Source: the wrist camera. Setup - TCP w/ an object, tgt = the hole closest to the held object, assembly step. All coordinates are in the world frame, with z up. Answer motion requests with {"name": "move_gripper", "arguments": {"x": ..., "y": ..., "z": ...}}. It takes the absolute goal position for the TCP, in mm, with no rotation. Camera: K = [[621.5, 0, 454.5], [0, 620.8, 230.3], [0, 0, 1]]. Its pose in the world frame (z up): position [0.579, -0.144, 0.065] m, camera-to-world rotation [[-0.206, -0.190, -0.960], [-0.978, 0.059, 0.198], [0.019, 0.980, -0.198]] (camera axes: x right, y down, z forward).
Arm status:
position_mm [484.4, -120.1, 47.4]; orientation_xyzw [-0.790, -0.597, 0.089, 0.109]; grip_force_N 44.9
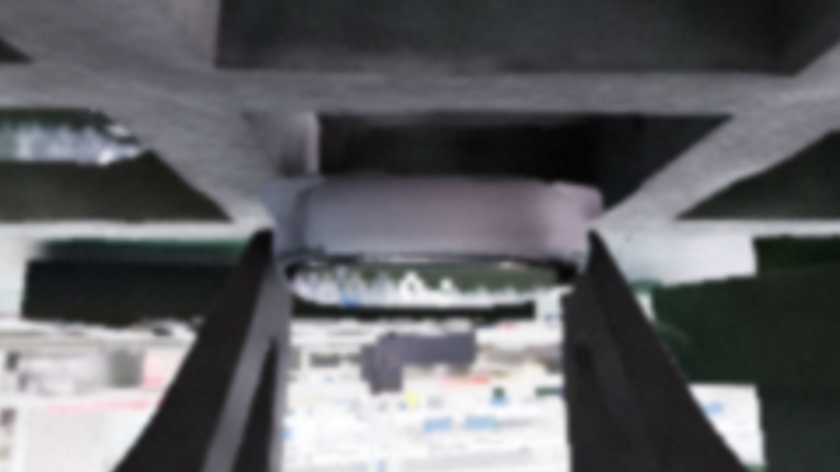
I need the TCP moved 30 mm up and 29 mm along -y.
{"name": "move_gripper", "arguments": {"x": 484.4, "y": -149.1, "z": 77.4}}
